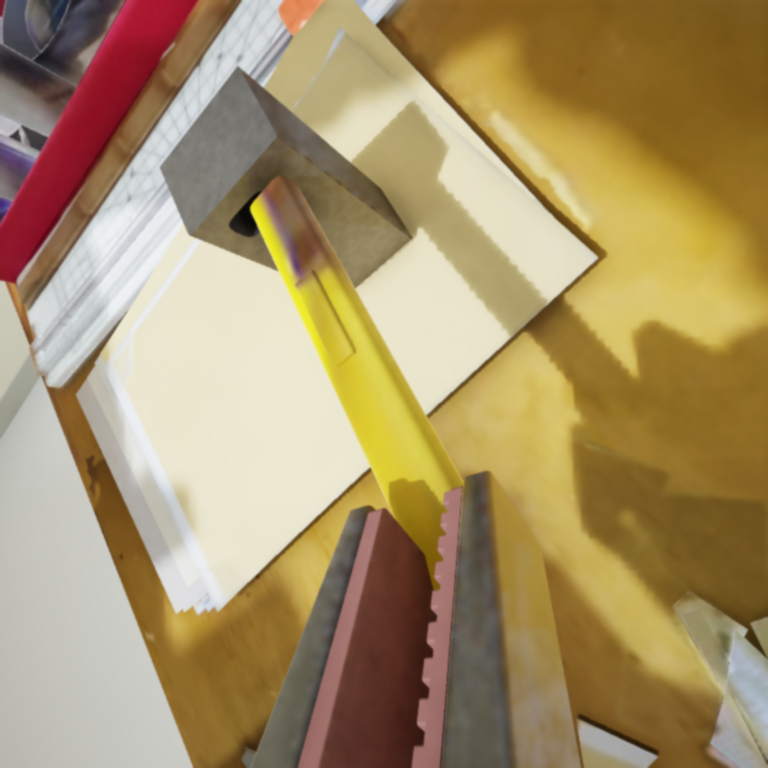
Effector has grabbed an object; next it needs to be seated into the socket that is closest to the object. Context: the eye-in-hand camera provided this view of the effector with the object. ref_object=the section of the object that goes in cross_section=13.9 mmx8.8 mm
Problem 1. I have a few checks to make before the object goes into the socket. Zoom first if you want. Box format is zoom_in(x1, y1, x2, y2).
zoom_in(130, 100, 410, 380)
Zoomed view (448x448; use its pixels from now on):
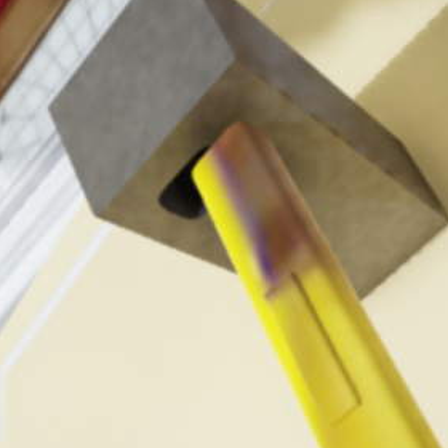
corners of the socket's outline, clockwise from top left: (208, 139), (252, 165), (196, 223), (151, 203)
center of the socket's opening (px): (202, 184)
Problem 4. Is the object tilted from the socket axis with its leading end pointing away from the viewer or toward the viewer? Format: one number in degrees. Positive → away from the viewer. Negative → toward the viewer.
7
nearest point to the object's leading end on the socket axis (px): (204, 188)
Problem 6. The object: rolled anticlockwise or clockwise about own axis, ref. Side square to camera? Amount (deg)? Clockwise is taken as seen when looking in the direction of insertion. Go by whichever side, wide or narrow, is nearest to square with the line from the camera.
anticlockwise, 25°
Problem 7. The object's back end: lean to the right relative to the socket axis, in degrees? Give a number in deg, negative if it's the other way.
-1
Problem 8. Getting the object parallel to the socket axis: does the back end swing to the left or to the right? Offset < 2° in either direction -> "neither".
neither
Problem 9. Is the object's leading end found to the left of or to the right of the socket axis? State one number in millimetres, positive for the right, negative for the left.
6.5
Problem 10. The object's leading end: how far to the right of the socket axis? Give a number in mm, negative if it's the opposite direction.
6.5
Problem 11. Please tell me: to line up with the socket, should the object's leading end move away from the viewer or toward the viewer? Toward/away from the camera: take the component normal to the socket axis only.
away
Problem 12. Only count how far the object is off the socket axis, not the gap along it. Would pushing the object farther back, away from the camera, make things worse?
No
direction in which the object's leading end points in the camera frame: [-0.42, -0.79, 0.44]
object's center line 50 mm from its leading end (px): (339, 369)
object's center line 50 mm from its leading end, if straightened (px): (352, 386)
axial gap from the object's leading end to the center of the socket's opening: 1.2 mm
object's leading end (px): (227, 152)
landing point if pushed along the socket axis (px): (225, 147)
